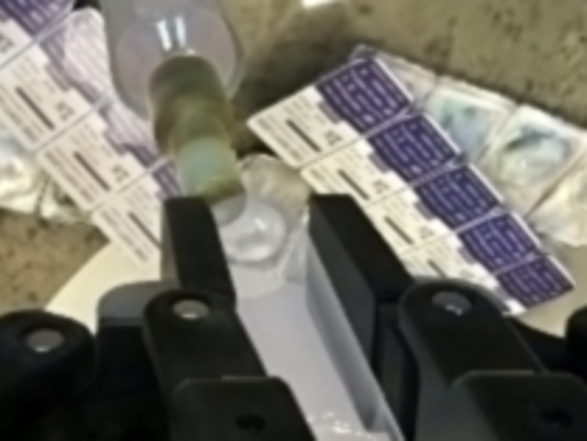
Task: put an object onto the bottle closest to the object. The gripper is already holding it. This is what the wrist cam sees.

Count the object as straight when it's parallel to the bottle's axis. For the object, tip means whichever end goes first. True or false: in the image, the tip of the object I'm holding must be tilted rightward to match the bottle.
True
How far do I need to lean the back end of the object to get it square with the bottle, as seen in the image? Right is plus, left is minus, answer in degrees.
-1.6°
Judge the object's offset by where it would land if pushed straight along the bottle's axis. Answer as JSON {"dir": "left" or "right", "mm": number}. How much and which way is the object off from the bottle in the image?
{"dir": "right", "mm": 3.1}
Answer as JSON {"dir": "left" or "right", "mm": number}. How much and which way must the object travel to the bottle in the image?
{"dir": "left", "mm": 3.1}
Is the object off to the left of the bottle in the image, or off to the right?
It's off to the right.
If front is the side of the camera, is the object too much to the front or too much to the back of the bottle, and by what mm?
Too much to the front, 2.0 mm.
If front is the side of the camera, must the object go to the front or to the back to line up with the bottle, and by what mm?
To the back, 2.0 mm.
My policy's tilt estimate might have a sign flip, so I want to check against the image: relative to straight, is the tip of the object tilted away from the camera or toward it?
The tip is tilted away from the camera.
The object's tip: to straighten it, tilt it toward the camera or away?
Toward, by 4.7°.
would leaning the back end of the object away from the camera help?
yes
